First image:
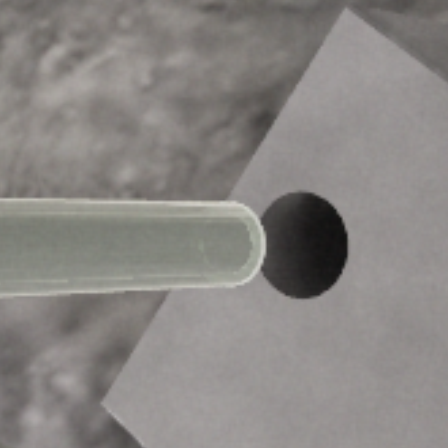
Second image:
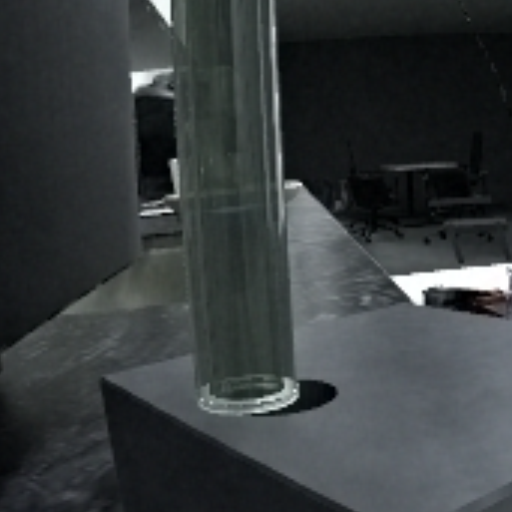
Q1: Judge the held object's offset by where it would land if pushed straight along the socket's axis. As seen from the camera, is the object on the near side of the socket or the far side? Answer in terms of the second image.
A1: near
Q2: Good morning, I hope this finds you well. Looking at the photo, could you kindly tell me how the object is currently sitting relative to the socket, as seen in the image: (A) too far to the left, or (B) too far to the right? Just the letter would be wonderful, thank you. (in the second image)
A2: A
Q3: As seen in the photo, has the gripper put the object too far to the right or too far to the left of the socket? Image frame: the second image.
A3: It has put it too far to the left.
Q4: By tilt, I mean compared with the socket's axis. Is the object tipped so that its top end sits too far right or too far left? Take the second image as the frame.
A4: right
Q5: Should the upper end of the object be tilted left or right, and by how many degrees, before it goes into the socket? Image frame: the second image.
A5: Left, 1.8 degrees
